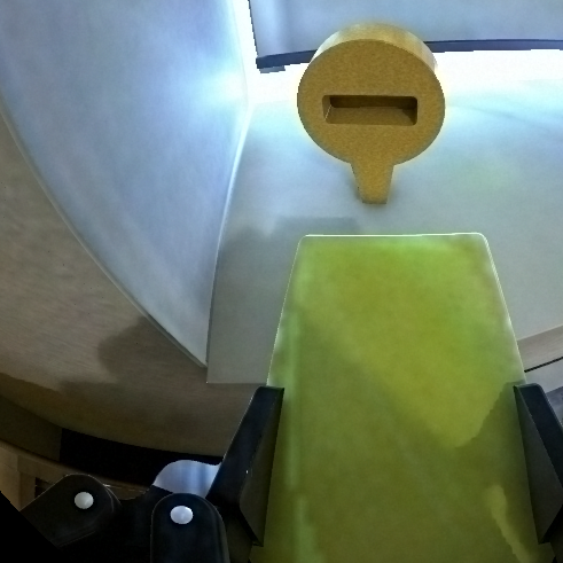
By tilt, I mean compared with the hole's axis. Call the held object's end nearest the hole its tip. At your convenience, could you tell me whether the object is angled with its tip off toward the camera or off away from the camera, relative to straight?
Away

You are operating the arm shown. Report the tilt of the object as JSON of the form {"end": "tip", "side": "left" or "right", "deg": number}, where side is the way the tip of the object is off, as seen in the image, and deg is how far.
{"end": "tip", "side": "left", "deg": 3}

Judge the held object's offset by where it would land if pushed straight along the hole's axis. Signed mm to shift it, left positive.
21.0 mm

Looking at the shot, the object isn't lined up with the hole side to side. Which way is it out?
Right

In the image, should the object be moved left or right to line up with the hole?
Left

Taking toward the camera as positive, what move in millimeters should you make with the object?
-31.5 mm

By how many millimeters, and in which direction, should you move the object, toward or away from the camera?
31.5 mm away from the camera
